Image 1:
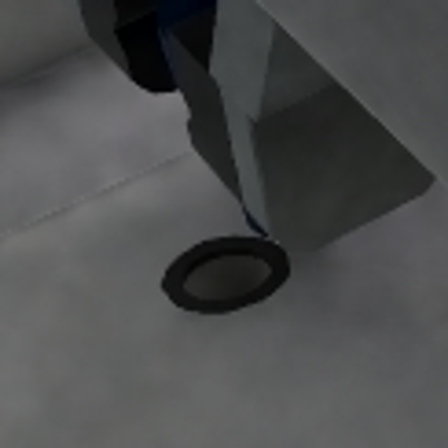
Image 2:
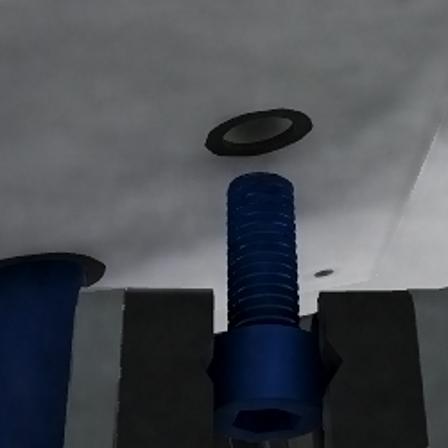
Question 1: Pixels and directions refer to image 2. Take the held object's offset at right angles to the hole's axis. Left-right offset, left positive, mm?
1.2 mm
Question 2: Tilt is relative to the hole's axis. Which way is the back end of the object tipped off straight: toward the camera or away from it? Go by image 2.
The back end is tipped toward the camera.
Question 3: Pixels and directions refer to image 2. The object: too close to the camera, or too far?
Too far
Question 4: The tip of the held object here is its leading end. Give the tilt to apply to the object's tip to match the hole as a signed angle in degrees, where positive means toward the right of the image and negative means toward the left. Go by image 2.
-9.3°
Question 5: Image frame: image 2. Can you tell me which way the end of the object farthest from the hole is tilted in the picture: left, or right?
Left
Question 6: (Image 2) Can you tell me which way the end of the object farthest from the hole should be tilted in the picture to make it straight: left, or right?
Right
